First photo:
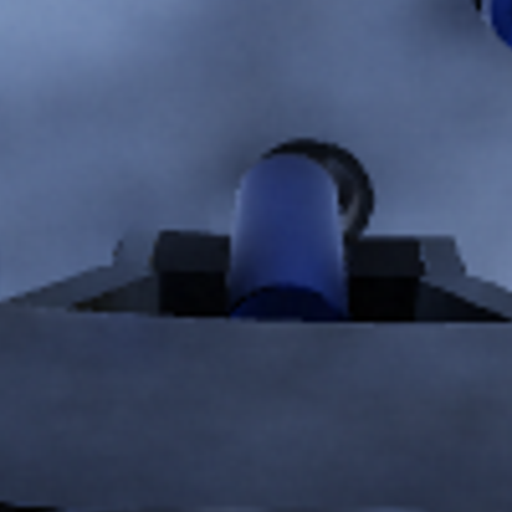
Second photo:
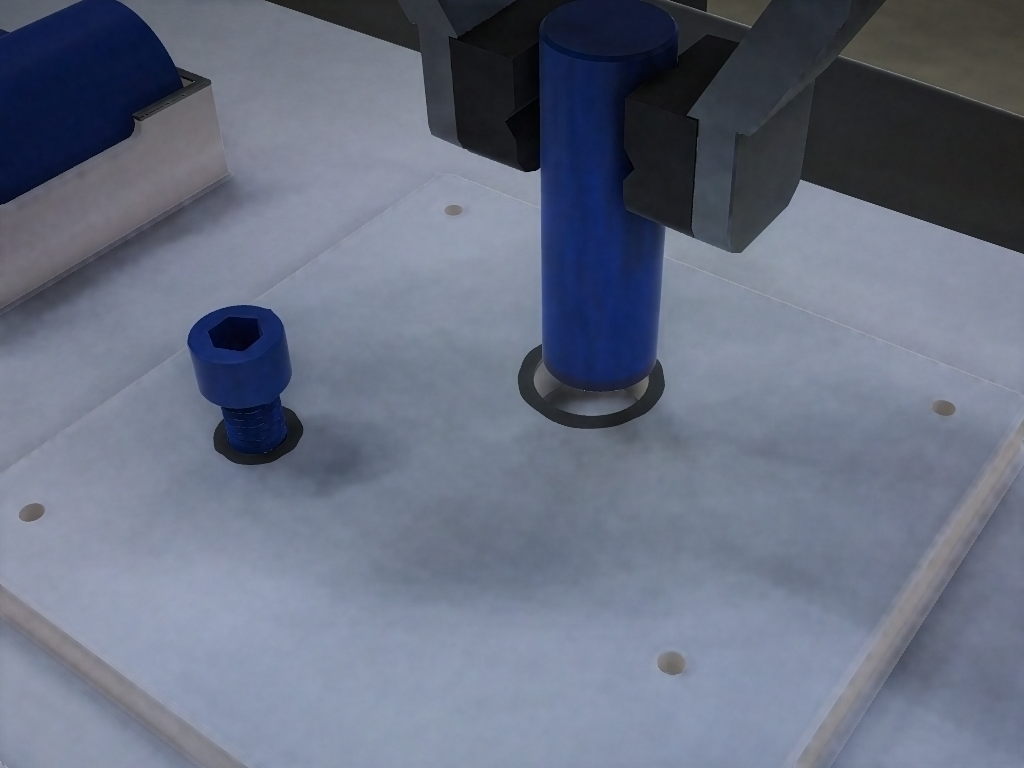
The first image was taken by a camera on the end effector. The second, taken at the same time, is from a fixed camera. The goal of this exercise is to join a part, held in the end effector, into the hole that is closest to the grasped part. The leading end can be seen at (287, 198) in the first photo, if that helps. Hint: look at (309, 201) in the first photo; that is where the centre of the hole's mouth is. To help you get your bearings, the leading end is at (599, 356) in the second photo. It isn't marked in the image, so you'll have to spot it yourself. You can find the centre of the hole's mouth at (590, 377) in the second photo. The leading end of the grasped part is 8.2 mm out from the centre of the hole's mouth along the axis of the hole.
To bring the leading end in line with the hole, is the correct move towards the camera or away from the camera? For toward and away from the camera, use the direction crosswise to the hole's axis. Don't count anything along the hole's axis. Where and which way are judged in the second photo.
away
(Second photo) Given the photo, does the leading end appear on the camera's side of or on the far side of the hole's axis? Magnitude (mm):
5.2 mm to the camera's side
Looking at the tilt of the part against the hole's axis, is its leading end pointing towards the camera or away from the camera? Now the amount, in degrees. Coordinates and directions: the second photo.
1 deg away
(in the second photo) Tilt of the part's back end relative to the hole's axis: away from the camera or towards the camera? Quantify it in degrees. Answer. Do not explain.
1 deg towards
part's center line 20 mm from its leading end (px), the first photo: (286, 247)
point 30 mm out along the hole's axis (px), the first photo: (313, 276)
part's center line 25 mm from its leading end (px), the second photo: (603, 207)
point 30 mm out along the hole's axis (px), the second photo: (594, 205)
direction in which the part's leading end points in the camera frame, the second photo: [0.02, 0.75, 0.66]
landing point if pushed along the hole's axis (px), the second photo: (598, 400)
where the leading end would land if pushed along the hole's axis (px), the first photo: (286, 180)
